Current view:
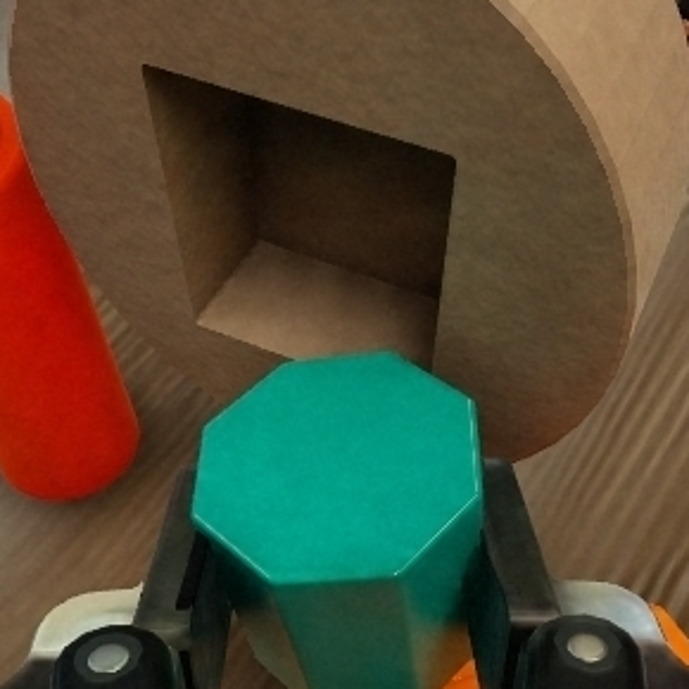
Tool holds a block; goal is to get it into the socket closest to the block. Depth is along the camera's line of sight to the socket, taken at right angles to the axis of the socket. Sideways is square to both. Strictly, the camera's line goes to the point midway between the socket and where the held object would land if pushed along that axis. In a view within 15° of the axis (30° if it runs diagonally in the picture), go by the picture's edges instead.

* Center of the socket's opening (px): x=301, y=256
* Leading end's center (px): x=354, y=446
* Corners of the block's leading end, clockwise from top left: x=273, y=361, x=401, y=347, x=419, y=514, x=317, y=524
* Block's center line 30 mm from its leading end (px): x=360, y=608
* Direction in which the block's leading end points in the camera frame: [-0.04, -0.81, 0.58]
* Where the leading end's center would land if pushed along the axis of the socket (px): x=374, y=411
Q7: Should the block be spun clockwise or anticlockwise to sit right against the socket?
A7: clockwise
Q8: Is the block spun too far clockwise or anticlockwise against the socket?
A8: anticlockwise
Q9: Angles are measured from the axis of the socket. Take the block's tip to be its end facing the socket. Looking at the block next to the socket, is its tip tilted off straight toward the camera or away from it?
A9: Its tip is tilted off away from the camera.
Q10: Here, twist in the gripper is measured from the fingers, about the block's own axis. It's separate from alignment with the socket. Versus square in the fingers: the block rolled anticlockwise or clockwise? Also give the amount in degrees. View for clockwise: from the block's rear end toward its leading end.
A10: Anticlockwise, 7°
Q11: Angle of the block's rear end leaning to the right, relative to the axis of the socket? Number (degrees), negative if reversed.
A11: +22
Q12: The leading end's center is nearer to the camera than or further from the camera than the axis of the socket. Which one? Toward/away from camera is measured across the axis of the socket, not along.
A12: Further
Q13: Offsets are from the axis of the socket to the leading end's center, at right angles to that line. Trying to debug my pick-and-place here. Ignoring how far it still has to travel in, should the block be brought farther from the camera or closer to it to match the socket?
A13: Closer
